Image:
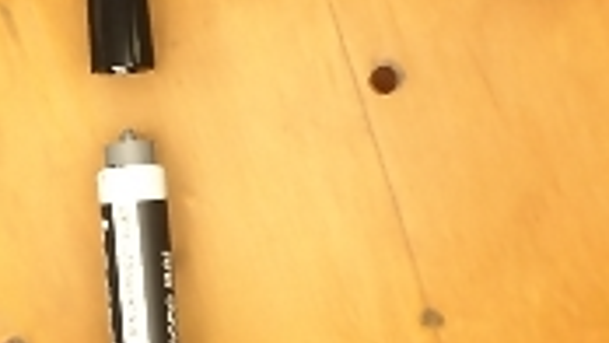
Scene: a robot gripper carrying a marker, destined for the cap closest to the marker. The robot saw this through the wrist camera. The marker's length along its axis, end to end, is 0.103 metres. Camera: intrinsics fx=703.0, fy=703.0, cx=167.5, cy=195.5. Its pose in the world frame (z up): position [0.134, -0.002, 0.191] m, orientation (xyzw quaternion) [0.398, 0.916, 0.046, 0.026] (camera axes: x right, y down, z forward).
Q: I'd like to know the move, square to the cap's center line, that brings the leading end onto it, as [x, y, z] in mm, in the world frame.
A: [-0.2, 0.2, -0.4]
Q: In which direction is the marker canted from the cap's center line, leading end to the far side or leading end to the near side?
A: far side
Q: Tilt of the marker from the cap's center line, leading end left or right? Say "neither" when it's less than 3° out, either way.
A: neither
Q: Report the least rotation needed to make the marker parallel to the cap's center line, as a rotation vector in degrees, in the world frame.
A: [-6, 6, -1]
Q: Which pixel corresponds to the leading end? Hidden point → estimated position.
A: [127, 128]
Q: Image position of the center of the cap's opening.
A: [123, 71]
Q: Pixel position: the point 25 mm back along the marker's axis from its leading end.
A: [135, 222]
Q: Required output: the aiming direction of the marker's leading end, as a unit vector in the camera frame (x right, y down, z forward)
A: [-0.09, -1.00, 0.04]
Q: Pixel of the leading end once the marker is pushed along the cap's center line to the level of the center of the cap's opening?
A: [122, 71]
